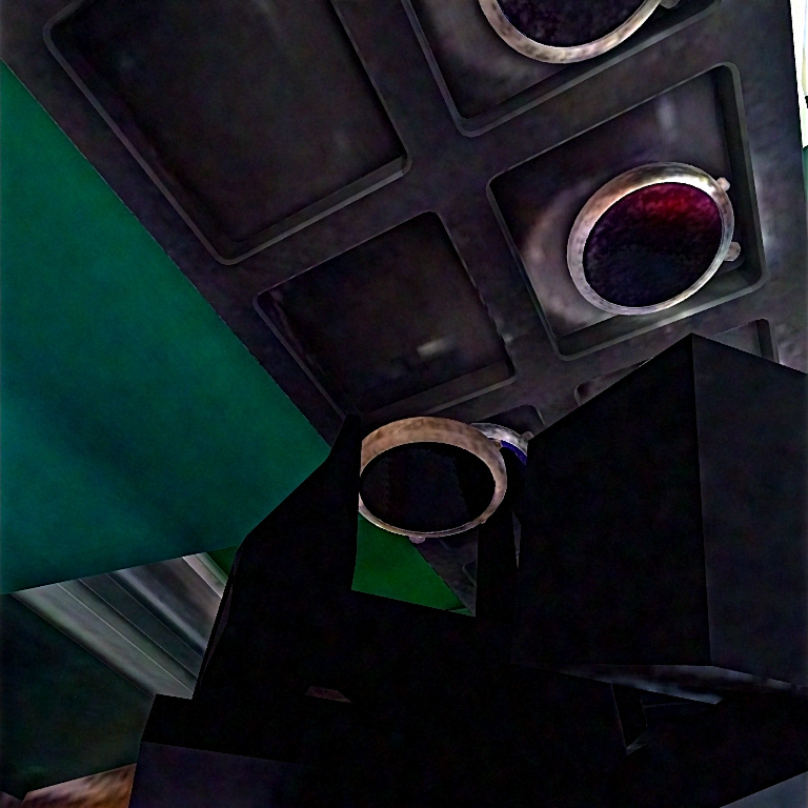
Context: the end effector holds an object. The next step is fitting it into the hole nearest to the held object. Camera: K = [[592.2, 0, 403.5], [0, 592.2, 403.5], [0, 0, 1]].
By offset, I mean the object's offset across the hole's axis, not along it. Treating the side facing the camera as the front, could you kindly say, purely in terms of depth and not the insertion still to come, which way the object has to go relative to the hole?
Toward the front
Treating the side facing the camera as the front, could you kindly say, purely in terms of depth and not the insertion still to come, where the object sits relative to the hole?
Behind it
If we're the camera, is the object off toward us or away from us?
away from us
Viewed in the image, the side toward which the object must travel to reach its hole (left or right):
Left
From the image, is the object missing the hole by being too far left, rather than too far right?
No
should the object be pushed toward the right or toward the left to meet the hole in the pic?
toward the left
